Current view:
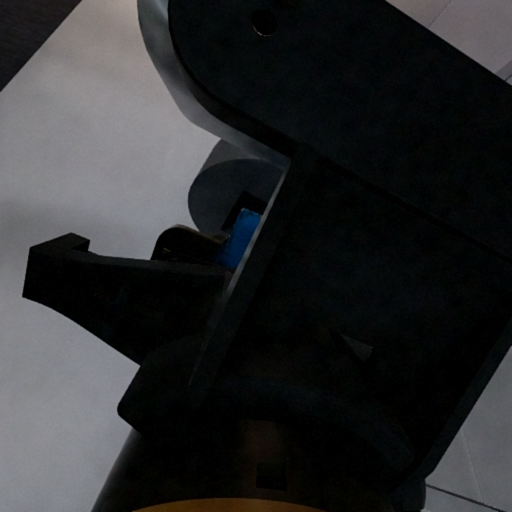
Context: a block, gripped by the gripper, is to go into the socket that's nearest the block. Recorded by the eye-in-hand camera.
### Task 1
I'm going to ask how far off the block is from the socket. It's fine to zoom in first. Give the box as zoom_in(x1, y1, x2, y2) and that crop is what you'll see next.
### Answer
zoom_in(180, 140, 390, 350)
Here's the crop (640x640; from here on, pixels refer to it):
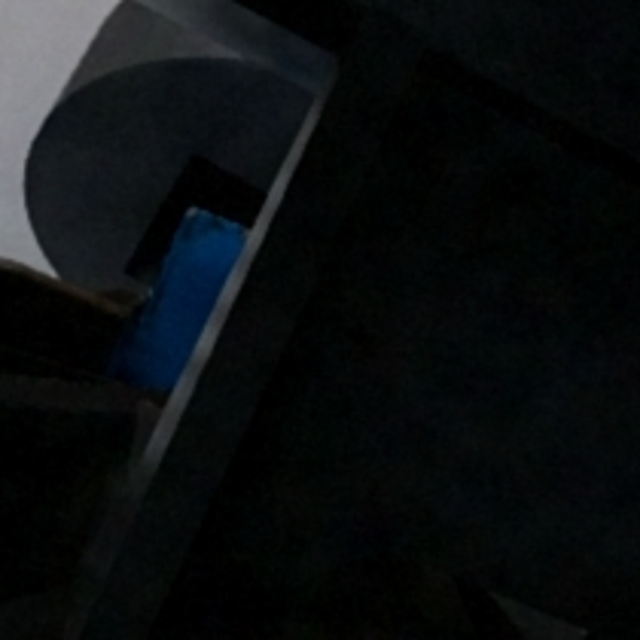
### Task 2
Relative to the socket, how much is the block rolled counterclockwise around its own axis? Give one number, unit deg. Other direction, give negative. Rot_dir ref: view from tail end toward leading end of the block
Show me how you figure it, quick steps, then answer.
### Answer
Across its leading end, its midline runs from (163, 260) to (351, 342)
Matched to the socket, that would run from (166, 254) to (345, 346)
So it's rolled about 6° counterclockwise
=> +6
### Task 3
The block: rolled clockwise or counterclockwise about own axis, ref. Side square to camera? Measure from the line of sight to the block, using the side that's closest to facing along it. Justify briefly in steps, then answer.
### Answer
Across its leading end, its midline runs from (163, 260) to (351, 342)
Square to the camera, that would run from (161, 269) to (357, 334)
So it's rolled about 10° clockwise
=> clockwise
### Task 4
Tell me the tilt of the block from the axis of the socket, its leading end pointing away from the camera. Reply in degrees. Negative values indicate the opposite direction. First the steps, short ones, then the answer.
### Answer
Leading end at (259, 302)
10 mm back along its center line: (248, 335)
If it were straight, that would be at (249, 334)
The difference has a component of 1.7 px away from the camera
At about 2.38 px/mm, that's 1.7 / 2.38 = 0.7 mm
Its tail end leans asin(0.7 / 10) = 4° that way, so its leading end points towards the camera
=> -4
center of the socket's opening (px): (246, 268)
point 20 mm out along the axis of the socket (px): (226, 331)
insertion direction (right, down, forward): [0.25, -0.81, 0.54]
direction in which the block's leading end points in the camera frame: [0.28, -0.83, 0.48]
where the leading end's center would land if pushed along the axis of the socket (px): (268, 272)
